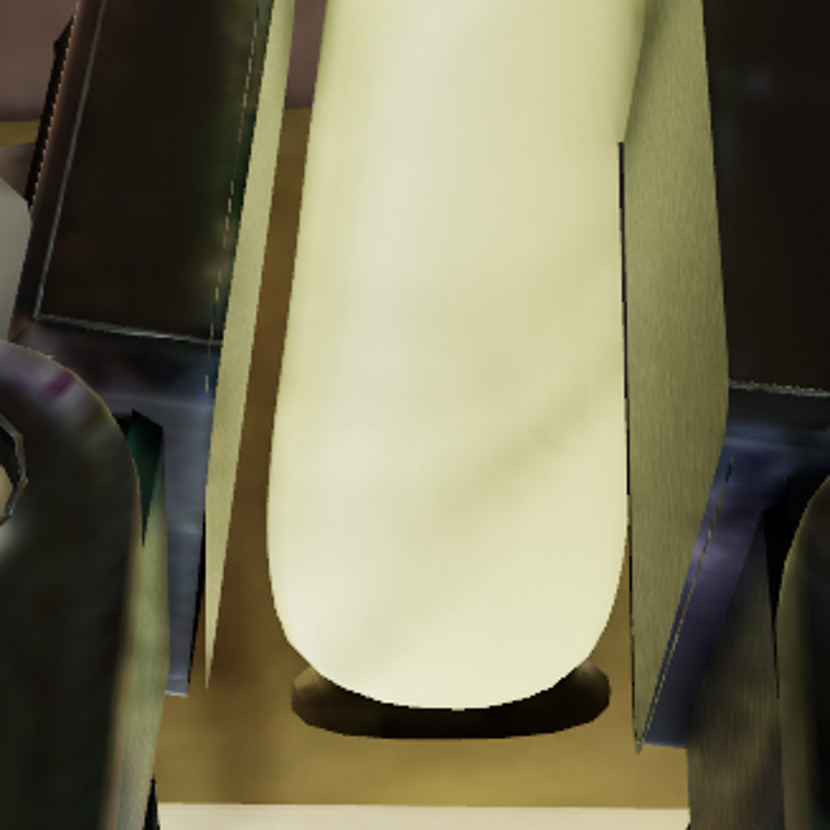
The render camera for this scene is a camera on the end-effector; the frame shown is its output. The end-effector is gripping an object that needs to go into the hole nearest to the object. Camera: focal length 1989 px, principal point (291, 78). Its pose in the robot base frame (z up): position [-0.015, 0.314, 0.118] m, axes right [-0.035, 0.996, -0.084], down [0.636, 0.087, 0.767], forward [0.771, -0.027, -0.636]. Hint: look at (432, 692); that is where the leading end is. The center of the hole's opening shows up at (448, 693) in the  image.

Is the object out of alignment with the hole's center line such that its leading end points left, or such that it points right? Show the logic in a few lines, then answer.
Leading end at (432, 692)
50 mm back along its center line: (475, 229)
If it were straight, that would be at (326, 305)
The difference has a component of 165.0 px right
At about 18.69 px/mm, that's 165.0 / 18.69 = 8.8 mm
Its rear end leans asin(8.8 / 50) = 10° that way, so its leading end points left
=> Left
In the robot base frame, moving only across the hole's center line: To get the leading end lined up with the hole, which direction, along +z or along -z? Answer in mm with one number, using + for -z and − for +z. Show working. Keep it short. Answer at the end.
Move right ≈ 1.1 mm, along [-0.19, 0.94, -0.28]
Move to the far side ≈ 1.6 mm, along [0.06, -0.28, -0.96]
z: 1.1 × -0.28 + 1.6 × -0.96 = -1.8 mm
=> 1.8
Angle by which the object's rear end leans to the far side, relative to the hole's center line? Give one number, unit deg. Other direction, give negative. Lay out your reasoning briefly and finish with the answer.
Leading end at (432, 692)
50 mm back along its center line: (475, 229)
If it were straight, that would be at (326, 305)
The difference has a component of 44.6 px to the far side
At about 15.34 px/mm, that's 44.6 / 15.34 = 2.9 mm
Its rear end leans asin(2.9 / 50) = 3° that way, so its leading end points to the near side
=> 3
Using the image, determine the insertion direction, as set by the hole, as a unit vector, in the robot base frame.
[0.98, 0.20, 0.00]
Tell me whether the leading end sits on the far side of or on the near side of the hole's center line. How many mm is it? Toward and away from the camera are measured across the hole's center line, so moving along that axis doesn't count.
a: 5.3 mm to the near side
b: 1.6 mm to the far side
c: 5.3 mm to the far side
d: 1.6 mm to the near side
d
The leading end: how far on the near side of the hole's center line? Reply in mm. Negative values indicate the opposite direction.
1.6
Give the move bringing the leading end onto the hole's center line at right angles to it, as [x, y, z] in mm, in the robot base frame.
[-0.1, 0.6, -1.8]
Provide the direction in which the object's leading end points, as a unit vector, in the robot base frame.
[0.99, 0.05, 0.11]
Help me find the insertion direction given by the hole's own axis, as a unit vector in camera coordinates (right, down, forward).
[0.16, 0.64, 0.75]
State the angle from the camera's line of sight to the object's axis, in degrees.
29
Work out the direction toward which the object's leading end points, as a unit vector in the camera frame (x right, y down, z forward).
[0.00, 0.72, 0.70]
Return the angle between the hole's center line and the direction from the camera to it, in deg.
24
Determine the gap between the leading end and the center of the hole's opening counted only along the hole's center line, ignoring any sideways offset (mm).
4.5
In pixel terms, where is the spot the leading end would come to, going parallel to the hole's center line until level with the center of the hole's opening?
(439, 717)
